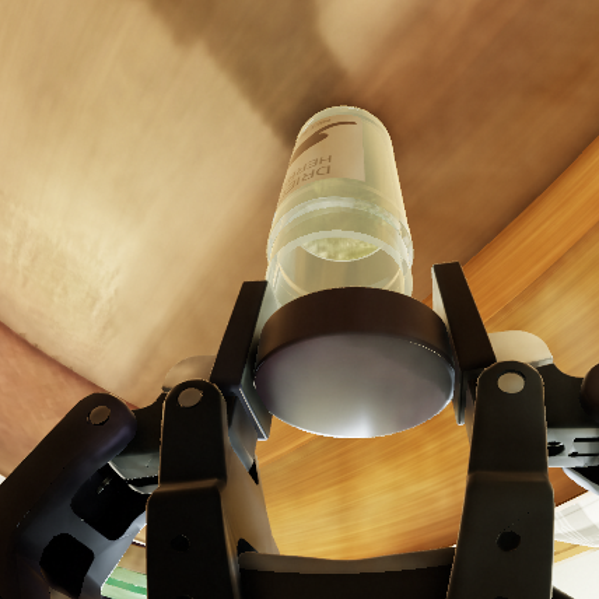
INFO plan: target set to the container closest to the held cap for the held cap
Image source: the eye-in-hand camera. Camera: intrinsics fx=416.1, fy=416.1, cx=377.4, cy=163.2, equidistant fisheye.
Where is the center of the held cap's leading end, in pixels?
(354, 353)

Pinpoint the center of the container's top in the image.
(339, 289)

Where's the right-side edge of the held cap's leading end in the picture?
(448, 349)

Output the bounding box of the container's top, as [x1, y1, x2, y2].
[266, 230, 413, 336]

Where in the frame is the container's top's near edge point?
(338, 230)

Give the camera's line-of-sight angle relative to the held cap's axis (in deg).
53°

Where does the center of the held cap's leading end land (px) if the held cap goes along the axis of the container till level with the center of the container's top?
(353, 297)

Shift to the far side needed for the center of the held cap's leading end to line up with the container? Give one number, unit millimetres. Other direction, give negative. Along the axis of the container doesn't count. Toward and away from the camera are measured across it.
-2.9

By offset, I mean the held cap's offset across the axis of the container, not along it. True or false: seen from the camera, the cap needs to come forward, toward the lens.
True
